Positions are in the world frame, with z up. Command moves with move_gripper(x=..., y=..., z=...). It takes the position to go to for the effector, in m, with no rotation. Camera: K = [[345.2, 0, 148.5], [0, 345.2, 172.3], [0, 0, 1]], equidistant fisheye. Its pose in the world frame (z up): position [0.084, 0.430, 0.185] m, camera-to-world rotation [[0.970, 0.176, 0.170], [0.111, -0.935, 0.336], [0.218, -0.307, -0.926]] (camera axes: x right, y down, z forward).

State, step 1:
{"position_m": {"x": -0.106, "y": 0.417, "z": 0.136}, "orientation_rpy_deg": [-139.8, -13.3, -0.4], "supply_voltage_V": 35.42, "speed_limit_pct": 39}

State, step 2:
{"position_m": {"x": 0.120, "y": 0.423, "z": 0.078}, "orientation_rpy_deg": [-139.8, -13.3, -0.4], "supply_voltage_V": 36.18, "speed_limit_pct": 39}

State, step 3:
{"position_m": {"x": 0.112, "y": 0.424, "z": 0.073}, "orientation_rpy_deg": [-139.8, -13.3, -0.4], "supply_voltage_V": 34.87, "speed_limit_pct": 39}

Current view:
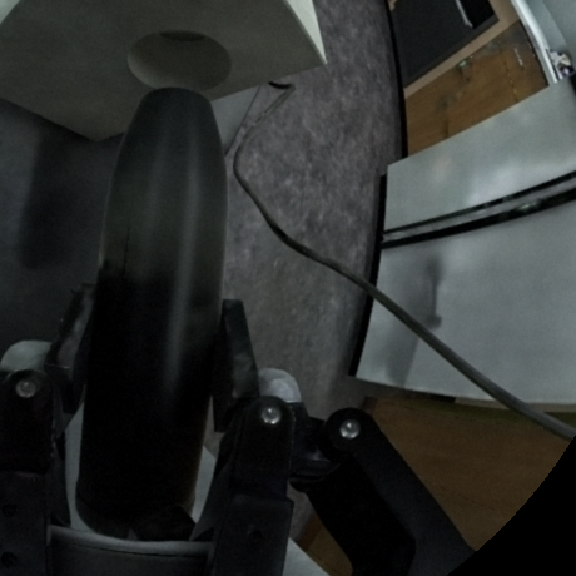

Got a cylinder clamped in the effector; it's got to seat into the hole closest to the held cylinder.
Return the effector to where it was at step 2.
move_gripper(x=0.120, y=0.423, z=0.078)
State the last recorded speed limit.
39%
